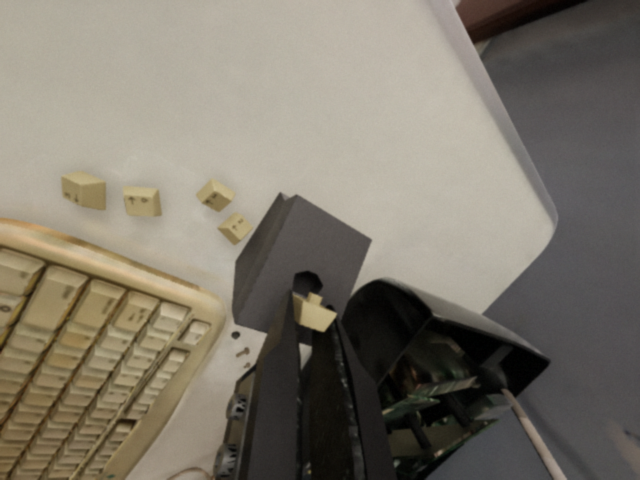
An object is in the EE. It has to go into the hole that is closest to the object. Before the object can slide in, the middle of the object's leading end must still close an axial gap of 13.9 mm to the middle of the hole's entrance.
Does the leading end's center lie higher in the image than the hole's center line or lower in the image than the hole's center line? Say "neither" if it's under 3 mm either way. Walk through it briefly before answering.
Leading end at x=303, y=303, hole at x=307, y=284
Gap along the axis ≈ 13.9 mm
Pushed straight in, it lands at x=293, y=296
Its miss has a component of 10.4 px down in the image
Scale that way ≈ 1.85 px/mm
Offset = 10.4 / 1.85 = 5.6 mm
So: Lower
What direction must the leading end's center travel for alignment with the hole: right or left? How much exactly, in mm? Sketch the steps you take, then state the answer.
Leading end at x=303, y=303, hole at x=307, y=284
Gap along the axis ≈ 13.9 mm
Pushed straight in, it lands at x=293, y=296
Its miss has a component of 13.8 px left
Scale that way ≈ 1.76 px/mm
Offset = 13.8 / 1.76 = 7.8 mm
So: Right, 7.8 mm
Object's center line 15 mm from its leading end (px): x=316, y=312
